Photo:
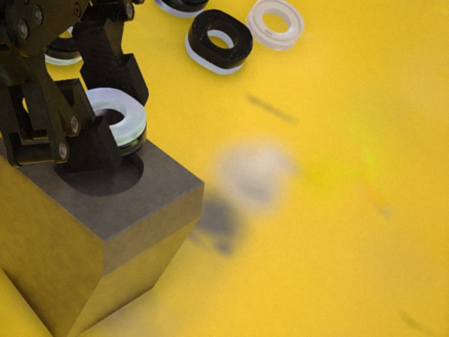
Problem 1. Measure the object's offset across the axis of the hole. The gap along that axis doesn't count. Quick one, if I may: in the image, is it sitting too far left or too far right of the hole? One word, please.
right
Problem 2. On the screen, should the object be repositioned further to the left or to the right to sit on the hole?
It should be repositioned further to the left.
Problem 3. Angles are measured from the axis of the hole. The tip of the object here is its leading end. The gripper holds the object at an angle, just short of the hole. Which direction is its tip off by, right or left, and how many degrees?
Right, 3 degrees
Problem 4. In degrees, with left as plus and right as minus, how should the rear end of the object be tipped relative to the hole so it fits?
-3°
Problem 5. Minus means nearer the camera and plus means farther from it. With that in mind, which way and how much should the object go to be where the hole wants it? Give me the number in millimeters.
-11.4 mm
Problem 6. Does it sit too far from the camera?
Yes.
